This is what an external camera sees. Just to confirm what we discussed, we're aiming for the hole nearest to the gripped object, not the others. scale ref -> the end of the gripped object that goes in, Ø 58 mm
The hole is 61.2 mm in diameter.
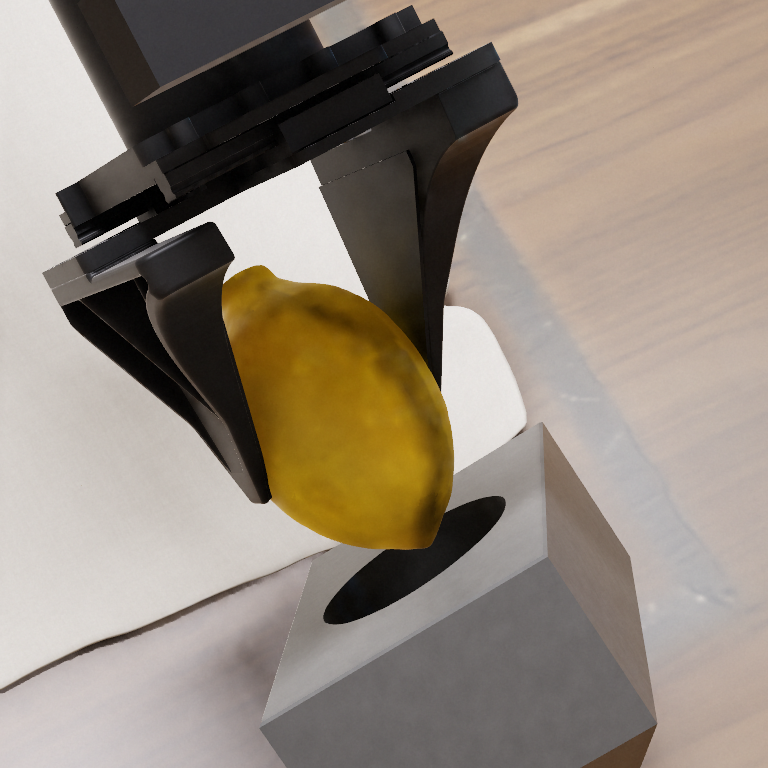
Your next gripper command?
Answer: Swing the gripped object's rear end 24° toward the camera, pivoting on its leading end. Move the gripped object 6 mm left and 9 mm away from the camera. Then guide it straight in.
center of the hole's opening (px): x=413, y=559
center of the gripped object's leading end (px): x=429, y=546
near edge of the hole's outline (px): x=428, y=581
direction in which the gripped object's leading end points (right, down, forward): [0.56, 0.79, -0.25]
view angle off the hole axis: 77°
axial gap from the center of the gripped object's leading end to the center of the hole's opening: 3 mm
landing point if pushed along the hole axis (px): x=434, y=554
